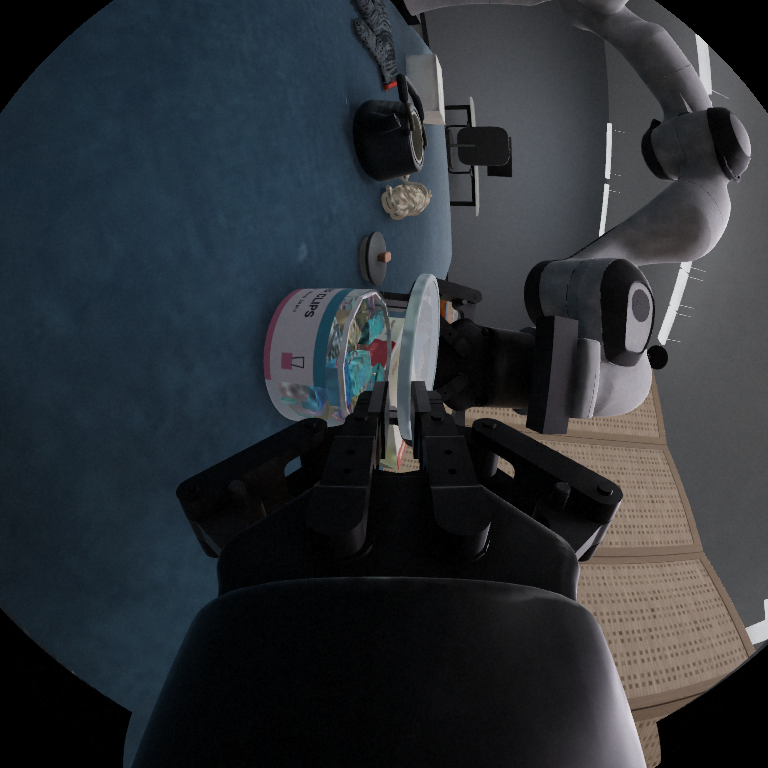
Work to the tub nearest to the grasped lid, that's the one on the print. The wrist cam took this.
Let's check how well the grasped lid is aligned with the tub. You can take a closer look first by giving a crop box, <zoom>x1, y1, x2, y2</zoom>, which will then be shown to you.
<zoom>220, 240, 480, 500</zoom>
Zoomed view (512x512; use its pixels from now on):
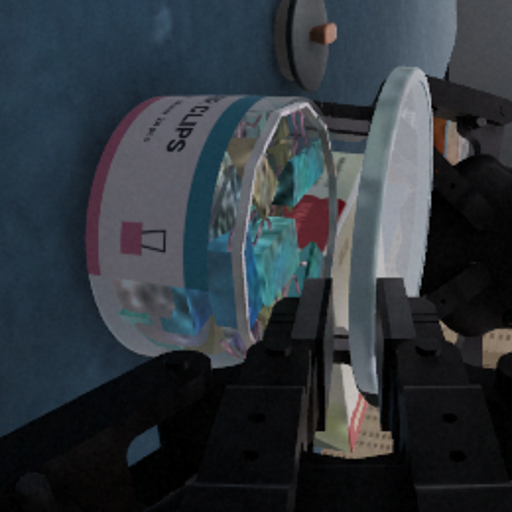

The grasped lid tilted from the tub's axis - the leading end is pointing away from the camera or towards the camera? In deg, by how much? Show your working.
If it were straight, the grasped lid would be seen about 79° from end-on
It's seen about 80° from end-on
Its back end leans 80 - 79 = 1° away from the camera, so its leading end points towards the camera
Answer: 1° towards

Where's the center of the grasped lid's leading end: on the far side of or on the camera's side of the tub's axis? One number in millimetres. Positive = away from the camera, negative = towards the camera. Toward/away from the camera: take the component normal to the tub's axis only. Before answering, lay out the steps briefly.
Leading end at (390, 230), tub at (299, 240)
Gap along the axis ≈ 33.5 mm
Pushed straight on, it lands at (290, 221)
Its miss has a component of 10.8 px towards the camera
Scale that way ≈ 1.0 px/mm
Offset = 10.8 / 1.0 = 10.8 mm
Answer: -10.8

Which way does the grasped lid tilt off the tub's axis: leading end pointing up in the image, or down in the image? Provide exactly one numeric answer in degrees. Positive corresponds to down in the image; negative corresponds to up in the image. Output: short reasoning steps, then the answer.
Leading end at (390, 230)
10 mm back along its center line: (421, 233)
If it were straight, that would be at (421, 232)
The difference has a component of 0.8 px down in the image
At about 3.21 px/mm, that's 0.8 / 3.21 = 0.2 mm
Its back end leans asin(0.2 / 10) = 1° that way, so its leading end points up in the image
Answer: -1
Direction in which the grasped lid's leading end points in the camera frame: [-0.96, -0.13, 0.27]
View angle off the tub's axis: 71°
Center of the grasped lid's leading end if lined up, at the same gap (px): (395, 248)
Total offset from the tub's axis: 12.3 mm
